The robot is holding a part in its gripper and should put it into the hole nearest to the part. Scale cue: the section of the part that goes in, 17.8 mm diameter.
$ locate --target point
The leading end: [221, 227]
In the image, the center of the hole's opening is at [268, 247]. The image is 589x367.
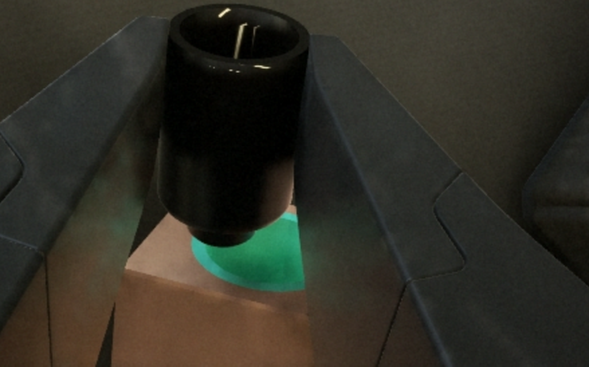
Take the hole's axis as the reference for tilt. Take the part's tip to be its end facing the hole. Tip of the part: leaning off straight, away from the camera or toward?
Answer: Away

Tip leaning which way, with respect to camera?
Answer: Away from the camera.

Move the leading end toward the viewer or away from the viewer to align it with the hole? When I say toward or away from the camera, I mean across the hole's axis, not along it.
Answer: Away

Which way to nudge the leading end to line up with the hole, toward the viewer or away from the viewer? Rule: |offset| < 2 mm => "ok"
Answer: Away

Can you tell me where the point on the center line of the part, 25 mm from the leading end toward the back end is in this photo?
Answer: [236, 63]

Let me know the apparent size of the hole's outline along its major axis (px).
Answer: 127 px

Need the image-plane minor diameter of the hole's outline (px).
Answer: 66 px

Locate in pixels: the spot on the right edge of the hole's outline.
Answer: [331, 254]

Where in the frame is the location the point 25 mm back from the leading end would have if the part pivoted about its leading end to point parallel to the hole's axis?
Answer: [239, 55]

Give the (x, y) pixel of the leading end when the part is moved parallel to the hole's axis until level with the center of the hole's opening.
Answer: [217, 270]

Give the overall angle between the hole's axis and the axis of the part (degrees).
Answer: 6°
